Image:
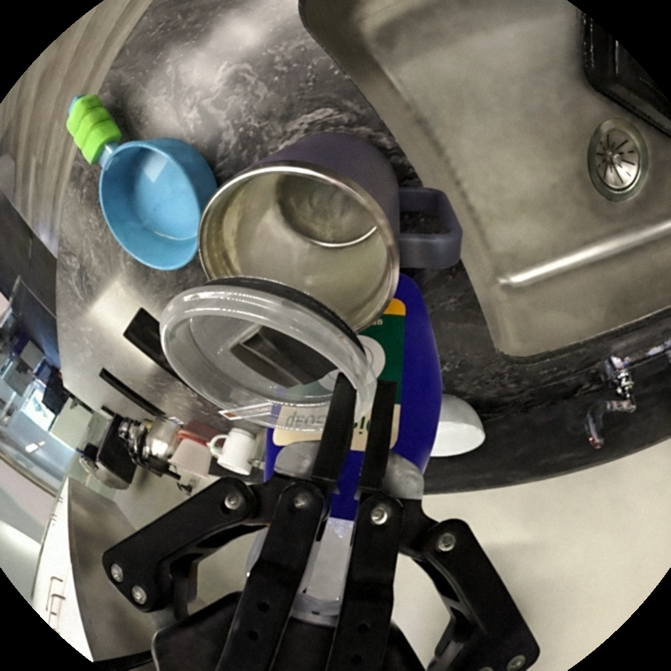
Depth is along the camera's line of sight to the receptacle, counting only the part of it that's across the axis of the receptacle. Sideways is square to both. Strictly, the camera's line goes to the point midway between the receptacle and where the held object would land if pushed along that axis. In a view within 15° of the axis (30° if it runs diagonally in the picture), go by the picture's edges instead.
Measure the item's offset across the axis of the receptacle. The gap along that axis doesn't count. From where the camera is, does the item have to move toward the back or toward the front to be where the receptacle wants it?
front
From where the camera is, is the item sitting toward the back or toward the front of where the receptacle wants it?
back
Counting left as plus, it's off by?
-8 mm
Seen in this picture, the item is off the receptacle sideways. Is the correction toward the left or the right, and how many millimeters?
Toward the left, 8 mm
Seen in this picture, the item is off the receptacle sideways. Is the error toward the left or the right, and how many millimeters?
Toward the right, 8 mm
